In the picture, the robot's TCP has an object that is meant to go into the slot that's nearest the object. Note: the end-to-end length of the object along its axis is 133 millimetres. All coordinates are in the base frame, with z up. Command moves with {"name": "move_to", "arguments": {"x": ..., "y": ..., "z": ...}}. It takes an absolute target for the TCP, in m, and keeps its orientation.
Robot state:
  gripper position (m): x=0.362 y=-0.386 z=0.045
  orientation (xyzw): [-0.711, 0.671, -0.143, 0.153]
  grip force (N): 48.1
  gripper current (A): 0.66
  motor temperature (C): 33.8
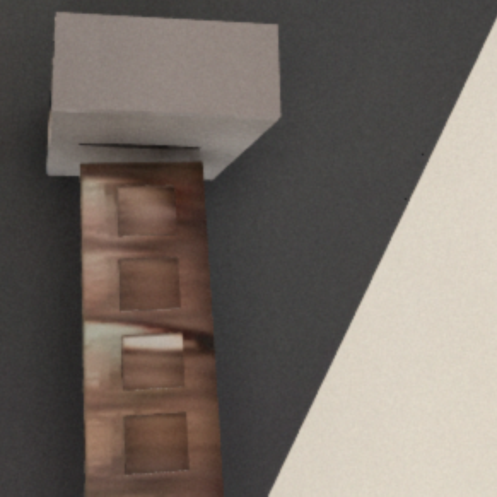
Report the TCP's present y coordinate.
-0.386
